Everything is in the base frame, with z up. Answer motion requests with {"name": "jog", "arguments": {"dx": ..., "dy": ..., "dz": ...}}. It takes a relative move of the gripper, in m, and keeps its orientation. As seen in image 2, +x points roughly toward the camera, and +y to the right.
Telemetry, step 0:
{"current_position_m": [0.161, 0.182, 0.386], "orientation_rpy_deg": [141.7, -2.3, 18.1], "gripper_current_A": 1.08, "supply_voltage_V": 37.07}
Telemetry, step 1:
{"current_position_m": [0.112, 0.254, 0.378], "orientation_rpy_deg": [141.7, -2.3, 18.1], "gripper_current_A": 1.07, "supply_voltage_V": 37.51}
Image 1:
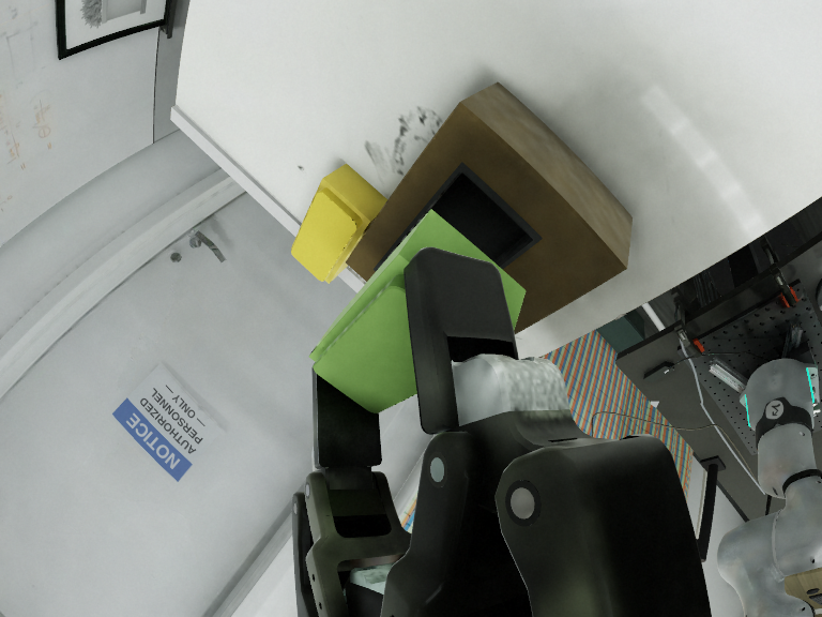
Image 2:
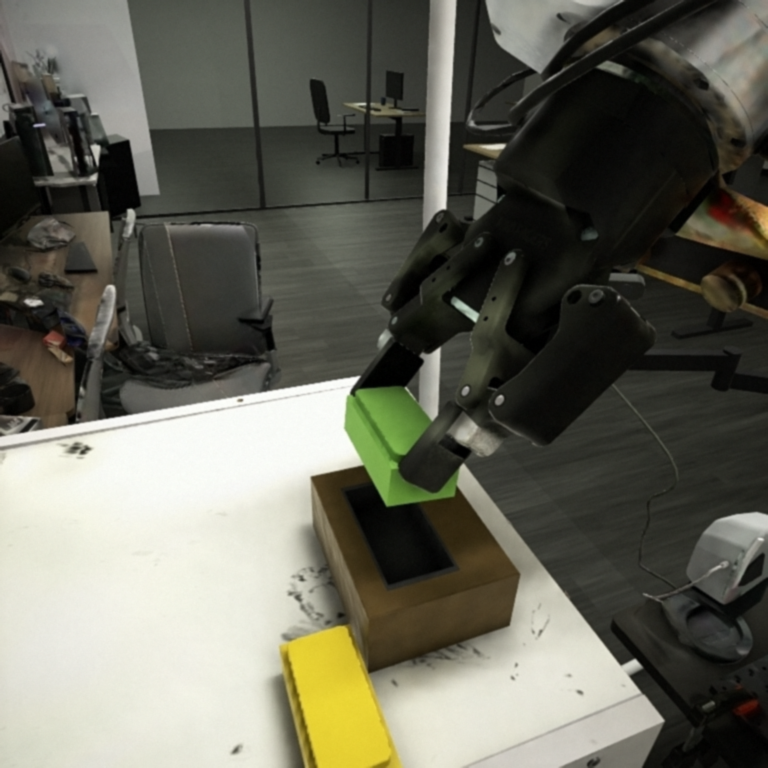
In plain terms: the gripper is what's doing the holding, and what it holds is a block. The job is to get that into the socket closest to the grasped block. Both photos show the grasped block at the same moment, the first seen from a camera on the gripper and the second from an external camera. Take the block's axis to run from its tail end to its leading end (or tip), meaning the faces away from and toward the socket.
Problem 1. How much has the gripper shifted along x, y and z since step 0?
[-0.049, 0.072, -0.008]
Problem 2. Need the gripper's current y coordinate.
0.254
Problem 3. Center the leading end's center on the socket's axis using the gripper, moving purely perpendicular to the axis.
{"name": "jog", "arguments": {"dx": 0.008, "dy": 0.001, "dz": 0.000}}
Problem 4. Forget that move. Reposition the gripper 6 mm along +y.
{"name": "jog", "arguments": {"dx": 0.000, "dy": 0.006, "dz": 0.000}}
